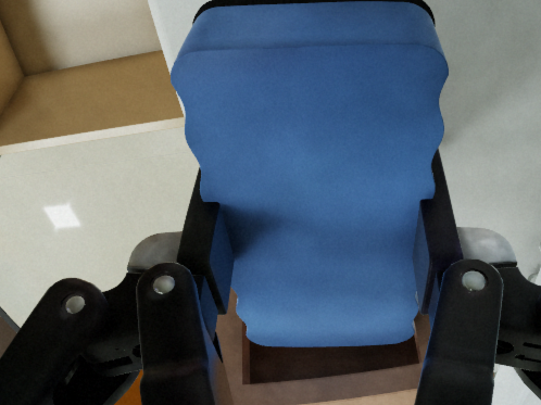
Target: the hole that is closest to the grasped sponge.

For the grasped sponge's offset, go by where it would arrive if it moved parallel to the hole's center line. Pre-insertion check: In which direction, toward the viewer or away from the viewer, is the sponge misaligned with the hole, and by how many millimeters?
Away from the viewer, 6.4 mm

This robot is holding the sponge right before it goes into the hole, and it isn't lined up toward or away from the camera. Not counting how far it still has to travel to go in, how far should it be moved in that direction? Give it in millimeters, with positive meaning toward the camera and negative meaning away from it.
+6.4 mm

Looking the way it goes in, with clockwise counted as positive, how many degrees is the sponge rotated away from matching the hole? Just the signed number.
+5

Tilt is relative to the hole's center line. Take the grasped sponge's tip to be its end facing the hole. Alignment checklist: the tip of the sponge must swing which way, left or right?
right

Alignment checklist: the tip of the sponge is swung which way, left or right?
left

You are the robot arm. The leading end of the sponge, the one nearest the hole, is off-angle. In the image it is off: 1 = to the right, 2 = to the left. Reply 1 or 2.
2

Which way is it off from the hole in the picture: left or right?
Right

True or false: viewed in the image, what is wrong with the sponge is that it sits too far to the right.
True
